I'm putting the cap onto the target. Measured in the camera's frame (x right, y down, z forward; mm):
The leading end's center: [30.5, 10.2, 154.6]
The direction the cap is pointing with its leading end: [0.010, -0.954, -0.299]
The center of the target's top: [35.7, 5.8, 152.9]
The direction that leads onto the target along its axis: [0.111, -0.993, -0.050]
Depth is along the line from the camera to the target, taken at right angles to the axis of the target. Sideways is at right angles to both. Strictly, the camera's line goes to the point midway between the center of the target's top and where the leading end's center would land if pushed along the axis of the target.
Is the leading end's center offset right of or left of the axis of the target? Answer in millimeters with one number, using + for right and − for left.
-4.9

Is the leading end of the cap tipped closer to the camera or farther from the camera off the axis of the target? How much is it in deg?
Closer, 15°

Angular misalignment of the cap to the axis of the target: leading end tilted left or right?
Left

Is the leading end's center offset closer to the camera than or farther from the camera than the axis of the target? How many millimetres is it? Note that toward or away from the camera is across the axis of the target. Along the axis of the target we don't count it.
Farther, 0.4 mm
